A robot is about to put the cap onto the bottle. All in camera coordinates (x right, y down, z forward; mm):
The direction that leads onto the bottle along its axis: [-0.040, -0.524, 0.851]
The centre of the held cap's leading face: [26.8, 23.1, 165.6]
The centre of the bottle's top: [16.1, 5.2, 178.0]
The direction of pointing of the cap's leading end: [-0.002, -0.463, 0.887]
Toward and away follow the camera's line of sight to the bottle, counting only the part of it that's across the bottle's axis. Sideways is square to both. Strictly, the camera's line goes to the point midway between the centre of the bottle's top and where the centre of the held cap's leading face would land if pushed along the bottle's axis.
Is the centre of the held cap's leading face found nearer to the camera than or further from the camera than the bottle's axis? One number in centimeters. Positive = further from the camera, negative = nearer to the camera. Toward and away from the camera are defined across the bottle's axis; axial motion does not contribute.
1.1
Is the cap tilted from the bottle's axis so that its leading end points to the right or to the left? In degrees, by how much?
right, 1°
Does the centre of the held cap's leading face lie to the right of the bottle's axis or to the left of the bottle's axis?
right
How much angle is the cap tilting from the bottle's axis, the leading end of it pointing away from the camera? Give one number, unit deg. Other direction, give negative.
4
